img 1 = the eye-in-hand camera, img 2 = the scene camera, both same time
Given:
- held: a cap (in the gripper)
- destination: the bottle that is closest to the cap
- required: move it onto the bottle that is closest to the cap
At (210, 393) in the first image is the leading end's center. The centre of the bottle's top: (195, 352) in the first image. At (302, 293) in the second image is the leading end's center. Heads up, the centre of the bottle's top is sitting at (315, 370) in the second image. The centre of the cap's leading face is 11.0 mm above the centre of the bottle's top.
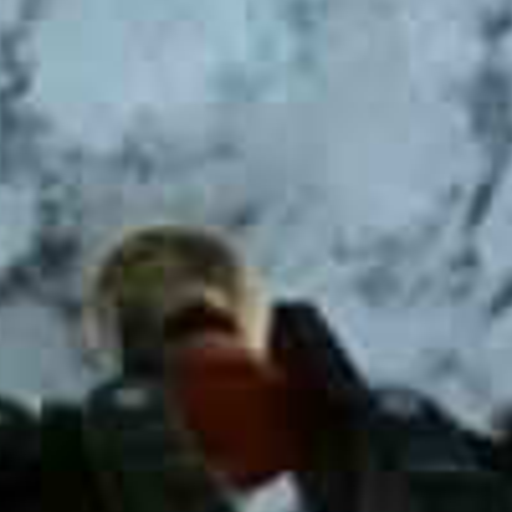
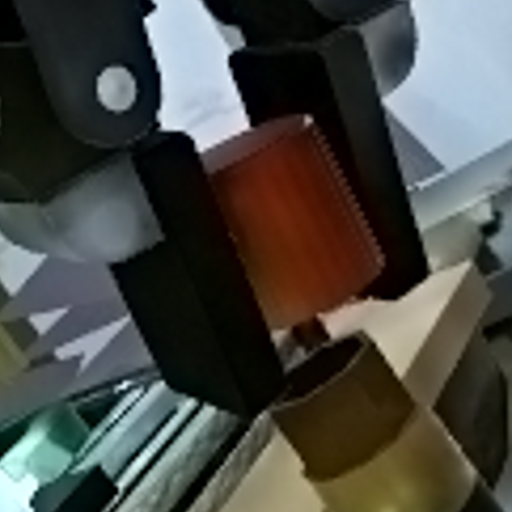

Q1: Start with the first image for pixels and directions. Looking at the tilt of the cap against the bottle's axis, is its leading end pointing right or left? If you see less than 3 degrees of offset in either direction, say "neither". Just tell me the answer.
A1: left
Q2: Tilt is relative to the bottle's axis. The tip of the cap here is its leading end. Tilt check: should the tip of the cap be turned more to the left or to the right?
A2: right
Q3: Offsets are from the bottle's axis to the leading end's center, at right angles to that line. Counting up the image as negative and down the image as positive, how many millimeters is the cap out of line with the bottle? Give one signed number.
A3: +5.7 mm
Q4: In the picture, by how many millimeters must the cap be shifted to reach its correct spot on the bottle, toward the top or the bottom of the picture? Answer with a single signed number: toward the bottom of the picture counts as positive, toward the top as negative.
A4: -5.7 mm
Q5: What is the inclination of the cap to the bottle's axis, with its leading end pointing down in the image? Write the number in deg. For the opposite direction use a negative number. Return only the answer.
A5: -9
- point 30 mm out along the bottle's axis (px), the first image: (208, 378)
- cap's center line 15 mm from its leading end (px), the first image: (227, 424)
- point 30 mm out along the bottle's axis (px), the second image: (192, 192)
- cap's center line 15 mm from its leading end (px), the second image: (257, 192)
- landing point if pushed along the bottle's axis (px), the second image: (346, 358)
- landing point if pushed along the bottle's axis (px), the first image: (205, 382)
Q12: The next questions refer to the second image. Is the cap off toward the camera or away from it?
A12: toward
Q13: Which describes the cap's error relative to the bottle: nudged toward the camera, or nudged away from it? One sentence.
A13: It's nudged toward the camera.
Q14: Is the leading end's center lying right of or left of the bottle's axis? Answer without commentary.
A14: right
